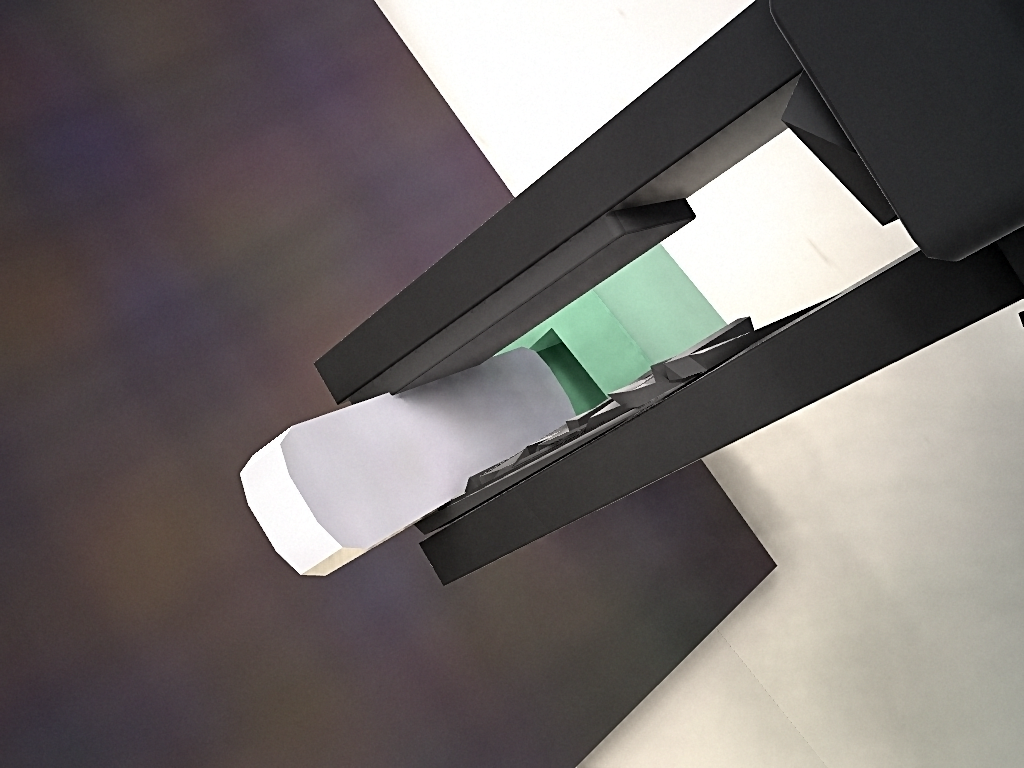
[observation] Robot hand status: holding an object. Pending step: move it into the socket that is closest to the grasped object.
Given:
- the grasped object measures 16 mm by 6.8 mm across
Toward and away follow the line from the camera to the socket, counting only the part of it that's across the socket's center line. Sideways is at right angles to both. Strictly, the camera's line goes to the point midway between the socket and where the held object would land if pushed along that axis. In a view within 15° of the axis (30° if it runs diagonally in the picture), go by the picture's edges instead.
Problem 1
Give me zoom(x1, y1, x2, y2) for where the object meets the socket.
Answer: zoom(310, 170, 660, 520)
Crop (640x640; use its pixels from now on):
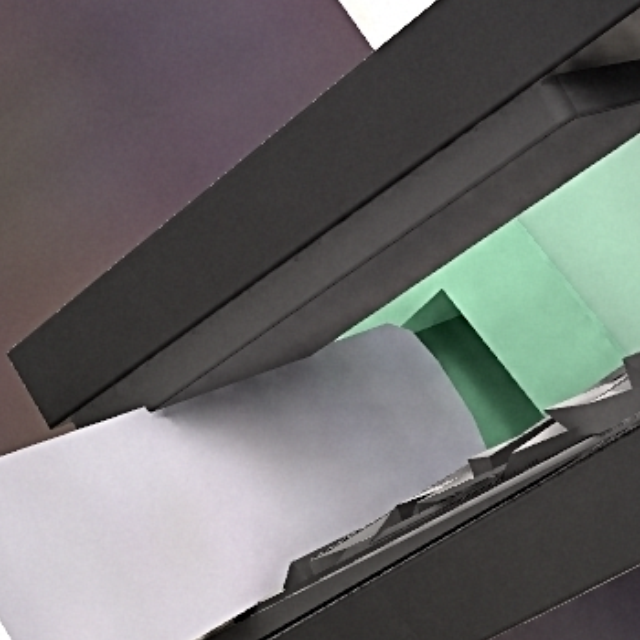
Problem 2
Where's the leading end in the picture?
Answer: (427, 406)
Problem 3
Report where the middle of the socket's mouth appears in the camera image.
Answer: (468, 391)
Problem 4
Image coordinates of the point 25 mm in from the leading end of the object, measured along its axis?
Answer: (312, 460)
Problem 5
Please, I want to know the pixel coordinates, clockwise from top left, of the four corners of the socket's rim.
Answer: (378, 346), (442, 288), (561, 438), (494, 494)
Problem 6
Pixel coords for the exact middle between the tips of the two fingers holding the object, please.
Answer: (235, 500)
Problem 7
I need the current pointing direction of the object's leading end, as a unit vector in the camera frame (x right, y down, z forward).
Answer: [0.40, -0.17, 0.90]
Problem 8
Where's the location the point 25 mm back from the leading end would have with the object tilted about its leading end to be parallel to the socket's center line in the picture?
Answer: (301, 466)
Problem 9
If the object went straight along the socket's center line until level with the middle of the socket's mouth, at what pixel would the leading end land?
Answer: (463, 389)
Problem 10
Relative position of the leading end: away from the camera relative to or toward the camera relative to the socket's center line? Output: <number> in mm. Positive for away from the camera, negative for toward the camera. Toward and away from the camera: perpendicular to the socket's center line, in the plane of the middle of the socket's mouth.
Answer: 0
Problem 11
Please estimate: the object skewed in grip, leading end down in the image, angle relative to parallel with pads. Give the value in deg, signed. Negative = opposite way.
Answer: 0
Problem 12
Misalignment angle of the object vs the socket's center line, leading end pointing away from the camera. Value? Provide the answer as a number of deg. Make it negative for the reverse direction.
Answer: +3
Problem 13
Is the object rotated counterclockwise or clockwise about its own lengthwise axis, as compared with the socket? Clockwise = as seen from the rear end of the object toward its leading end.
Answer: clockwise
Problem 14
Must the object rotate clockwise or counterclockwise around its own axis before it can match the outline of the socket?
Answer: counterclockwise
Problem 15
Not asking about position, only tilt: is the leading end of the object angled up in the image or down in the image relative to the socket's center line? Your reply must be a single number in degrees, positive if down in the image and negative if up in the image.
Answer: 0
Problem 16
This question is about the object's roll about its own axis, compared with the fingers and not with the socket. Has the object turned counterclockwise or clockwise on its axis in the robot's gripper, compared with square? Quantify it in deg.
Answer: 2° counterclockwise
